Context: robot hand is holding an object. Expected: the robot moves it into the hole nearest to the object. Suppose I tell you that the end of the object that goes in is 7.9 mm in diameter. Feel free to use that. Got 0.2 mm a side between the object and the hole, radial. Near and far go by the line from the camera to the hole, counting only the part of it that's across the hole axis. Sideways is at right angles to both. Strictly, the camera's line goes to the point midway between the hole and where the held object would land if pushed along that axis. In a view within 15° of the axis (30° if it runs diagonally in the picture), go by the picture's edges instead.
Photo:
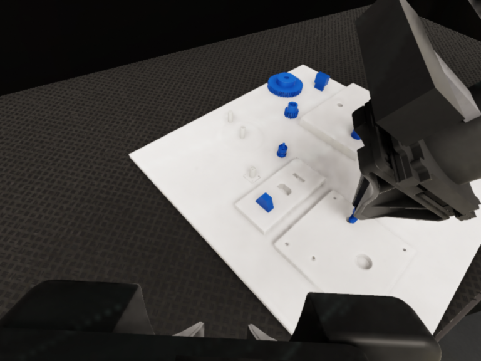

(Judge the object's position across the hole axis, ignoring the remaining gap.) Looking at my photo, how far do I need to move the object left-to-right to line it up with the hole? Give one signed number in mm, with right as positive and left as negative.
-2.4 mm
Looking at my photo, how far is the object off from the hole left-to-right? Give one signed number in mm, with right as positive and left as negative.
+2.4 mm
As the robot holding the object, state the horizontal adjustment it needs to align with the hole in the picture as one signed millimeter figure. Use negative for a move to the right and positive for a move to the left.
+2.4 mm
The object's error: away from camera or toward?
Toward the camera.
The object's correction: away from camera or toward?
Away from the camera.
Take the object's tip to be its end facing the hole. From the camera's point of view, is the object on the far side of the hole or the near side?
The near side
